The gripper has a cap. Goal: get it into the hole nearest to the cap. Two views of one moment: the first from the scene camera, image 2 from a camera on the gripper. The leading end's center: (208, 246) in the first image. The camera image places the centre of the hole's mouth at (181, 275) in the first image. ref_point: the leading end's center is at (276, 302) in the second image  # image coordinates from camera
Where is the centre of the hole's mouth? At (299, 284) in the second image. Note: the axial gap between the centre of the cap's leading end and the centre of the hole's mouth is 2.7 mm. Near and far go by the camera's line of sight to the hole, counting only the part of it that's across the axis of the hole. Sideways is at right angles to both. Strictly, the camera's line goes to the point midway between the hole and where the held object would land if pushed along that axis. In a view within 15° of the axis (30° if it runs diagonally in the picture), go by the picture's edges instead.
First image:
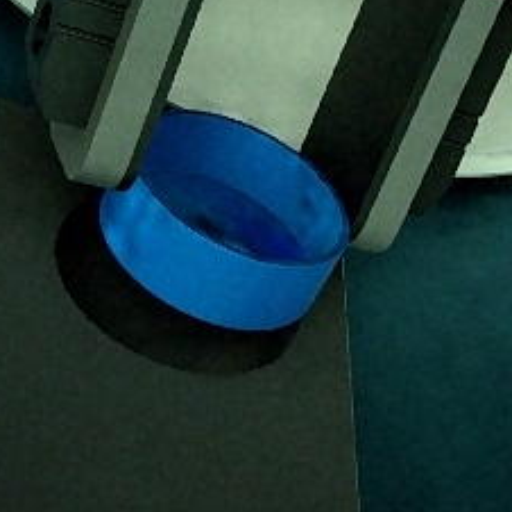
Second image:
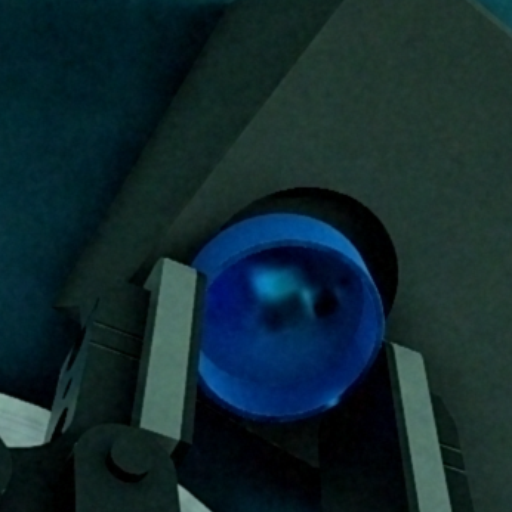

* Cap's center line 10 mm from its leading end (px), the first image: (240, 187)
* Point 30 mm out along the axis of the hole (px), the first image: (270, 87)
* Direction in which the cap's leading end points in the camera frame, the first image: [-0.43, 0.77, 0.47]
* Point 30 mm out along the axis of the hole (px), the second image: (346, 372)
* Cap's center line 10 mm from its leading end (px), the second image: (284, 330)
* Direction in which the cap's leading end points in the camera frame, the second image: [-0.20, -0.29, 0.94]
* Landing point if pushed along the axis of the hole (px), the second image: (273, 295)
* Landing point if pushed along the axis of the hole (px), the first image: (201, 262)

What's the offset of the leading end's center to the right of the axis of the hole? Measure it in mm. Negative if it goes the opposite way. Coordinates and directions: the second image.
-4.5

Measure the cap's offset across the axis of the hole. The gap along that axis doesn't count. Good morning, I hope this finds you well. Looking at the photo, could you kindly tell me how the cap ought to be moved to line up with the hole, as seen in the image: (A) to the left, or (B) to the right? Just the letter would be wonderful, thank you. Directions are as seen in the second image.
B

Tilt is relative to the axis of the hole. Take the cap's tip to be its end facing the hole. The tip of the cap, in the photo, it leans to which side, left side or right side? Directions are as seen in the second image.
right

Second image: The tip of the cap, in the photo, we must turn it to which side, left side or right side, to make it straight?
left

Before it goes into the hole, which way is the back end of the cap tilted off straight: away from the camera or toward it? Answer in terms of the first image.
The back end is tilted 3° away from the camera.

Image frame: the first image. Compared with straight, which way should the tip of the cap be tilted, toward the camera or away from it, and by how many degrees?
Away from the camera, 3°

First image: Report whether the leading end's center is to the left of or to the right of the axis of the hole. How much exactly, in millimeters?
Right, 1.6 mm

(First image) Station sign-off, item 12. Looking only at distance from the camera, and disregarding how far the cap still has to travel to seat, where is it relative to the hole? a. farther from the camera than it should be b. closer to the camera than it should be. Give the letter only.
a
